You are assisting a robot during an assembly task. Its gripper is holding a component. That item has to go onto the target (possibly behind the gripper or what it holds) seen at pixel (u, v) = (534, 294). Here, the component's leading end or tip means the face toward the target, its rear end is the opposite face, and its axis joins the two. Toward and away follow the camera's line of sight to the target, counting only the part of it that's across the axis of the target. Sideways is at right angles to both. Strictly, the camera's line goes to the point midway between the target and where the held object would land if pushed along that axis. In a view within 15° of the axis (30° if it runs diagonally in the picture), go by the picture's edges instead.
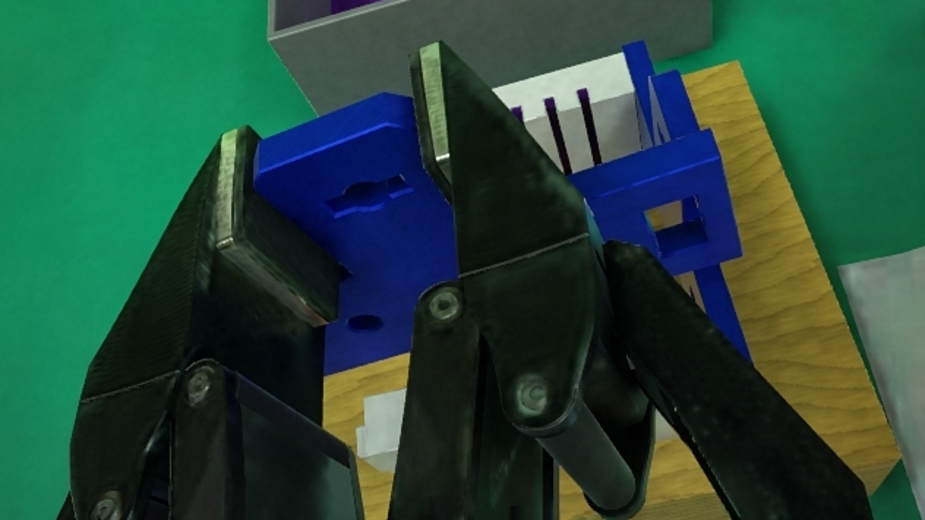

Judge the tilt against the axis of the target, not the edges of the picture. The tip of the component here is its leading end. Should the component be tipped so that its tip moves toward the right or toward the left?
Its tip should move toward the left.
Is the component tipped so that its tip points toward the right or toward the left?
Its tip points toward the right.
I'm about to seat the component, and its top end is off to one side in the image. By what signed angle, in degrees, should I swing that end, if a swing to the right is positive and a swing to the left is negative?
7°
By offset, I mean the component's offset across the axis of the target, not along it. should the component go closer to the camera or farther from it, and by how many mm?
farther from the camera, 29.6 mm
